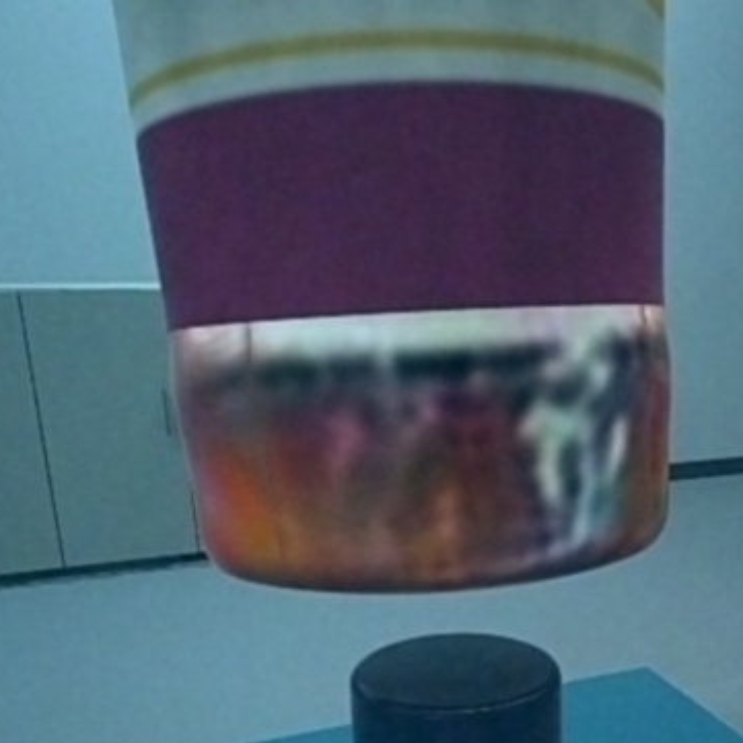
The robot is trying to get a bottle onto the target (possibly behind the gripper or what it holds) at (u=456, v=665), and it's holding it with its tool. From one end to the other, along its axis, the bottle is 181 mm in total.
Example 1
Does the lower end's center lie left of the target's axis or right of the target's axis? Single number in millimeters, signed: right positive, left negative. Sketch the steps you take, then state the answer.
Lower end at [442, 555], target at [456, 665]
Gap along the axis ≈ 15.2 mm
Pushed straight on, it lands at [445, 655]
Its miss has a component of 10.6 px left
Scale that way ≈ 6.95 px/mm
Offset = 10.6 / 6.95 = 1.5 mm
So: -1.5
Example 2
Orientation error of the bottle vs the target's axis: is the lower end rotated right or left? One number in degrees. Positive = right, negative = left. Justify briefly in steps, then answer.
Lower end at [442, 555]
50 mm back along its center line: [411, 165]
If it were straight, that would be at [432, 161]
The difference has a component of 21.8 px left
At about 8.09 px/mm, that's 21.8 / 8.09 = 2.7 mm
Its top leans asin(2.7 / 50) = 3° that way, so its lower end points right
So: 3
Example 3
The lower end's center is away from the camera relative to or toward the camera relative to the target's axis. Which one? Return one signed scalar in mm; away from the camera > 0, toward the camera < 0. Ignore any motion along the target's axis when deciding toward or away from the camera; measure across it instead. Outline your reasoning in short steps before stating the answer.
Lower end at [442, 555], target at [456, 665]
Gap along the axis ≈ 15.2 mm
Pushed straight on, it lands at [445, 655]
Its miss has a component of 9.8 px away from the camera
Scale that way ≈ 2.58 px/mm
Offset = 9.8 / 2.58 = 3.8 mm
So: 3.8
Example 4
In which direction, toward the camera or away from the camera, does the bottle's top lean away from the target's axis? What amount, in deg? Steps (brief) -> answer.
If it were straight, the bottle would be seen about 74° from end-on
It's seen about 79° from end-on
Its top leans 79 - 74 = 5° away from the camera, so its lower end points toward the camera
So: Away, 5 degrees
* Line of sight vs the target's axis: 68 degrees
